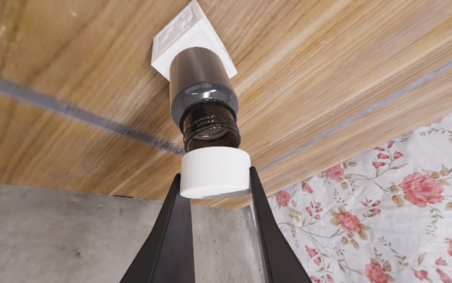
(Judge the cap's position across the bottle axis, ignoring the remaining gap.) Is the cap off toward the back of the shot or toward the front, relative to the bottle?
Toward the back

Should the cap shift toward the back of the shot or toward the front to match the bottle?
Toward the front

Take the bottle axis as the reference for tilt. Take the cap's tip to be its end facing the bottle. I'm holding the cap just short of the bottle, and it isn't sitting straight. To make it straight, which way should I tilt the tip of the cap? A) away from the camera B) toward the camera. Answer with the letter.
A

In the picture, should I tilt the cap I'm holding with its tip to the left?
Yes

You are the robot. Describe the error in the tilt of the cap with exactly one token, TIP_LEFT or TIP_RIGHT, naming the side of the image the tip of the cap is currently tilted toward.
TIP_RIGHT
